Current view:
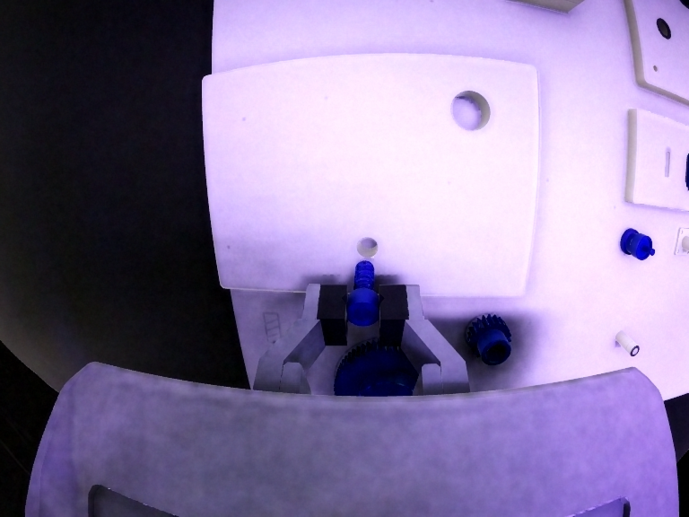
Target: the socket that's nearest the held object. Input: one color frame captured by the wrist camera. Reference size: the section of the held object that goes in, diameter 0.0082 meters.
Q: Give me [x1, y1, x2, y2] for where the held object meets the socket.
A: [300, 200, 430, 330]
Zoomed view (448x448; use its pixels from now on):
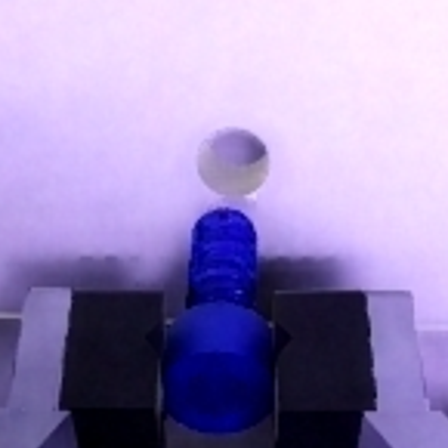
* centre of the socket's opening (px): (233, 163)
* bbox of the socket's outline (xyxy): [197, 128, 268, 197]
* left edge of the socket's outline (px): (198, 155)
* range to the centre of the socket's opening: 13.9 cm
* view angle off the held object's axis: 37°
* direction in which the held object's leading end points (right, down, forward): [0.07, -0.58, 0.81]
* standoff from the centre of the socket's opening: 2.1 mm
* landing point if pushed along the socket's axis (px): (226, 228)

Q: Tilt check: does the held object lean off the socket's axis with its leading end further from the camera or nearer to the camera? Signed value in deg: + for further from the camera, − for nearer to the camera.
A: -16

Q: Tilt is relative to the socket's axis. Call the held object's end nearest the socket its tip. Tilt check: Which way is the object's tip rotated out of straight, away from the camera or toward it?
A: The tip is rotated 16° toward the camera.

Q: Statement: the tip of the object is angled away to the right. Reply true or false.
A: false

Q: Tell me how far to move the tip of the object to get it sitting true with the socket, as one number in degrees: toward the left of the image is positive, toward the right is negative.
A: -6°

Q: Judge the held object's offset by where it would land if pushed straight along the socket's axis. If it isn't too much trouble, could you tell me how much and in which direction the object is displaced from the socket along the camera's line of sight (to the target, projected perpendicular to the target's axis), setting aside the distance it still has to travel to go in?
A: 8.7 mm away from the camera

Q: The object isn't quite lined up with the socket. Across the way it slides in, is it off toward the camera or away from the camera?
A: away
